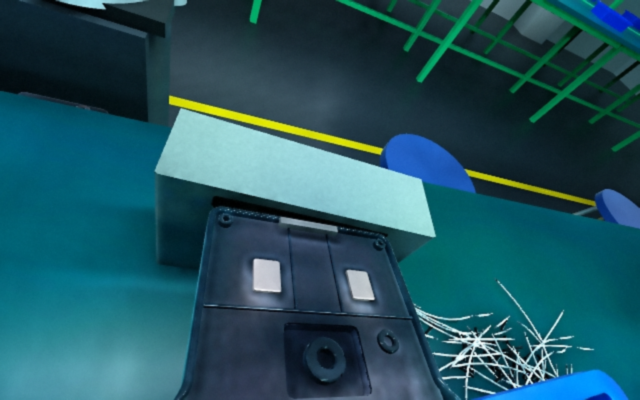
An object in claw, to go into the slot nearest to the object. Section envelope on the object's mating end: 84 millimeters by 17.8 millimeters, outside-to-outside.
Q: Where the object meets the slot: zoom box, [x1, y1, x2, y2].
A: [150, 90, 460, 400]
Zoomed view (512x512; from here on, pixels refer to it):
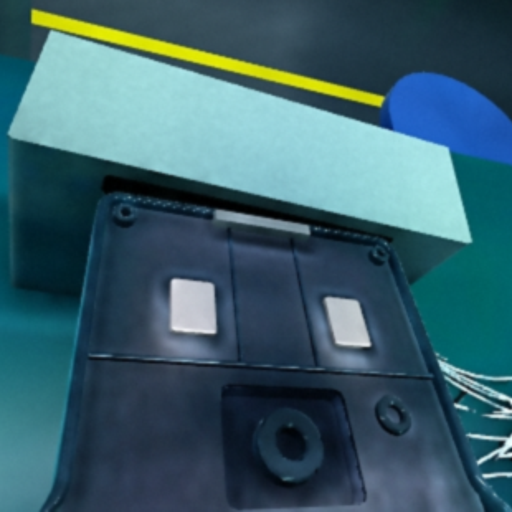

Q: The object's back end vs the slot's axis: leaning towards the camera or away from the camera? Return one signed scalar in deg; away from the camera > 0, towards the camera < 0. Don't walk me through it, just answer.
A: -10
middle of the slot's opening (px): (252, 224)
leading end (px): (251, 234)
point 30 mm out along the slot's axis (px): (248, 325)
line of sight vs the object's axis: 50°
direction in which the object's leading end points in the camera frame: [-0.14, -0.68, 0.72]
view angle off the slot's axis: 58°
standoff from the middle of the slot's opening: 4.3 mm
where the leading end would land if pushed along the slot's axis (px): (252, 221)
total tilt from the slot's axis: 13°
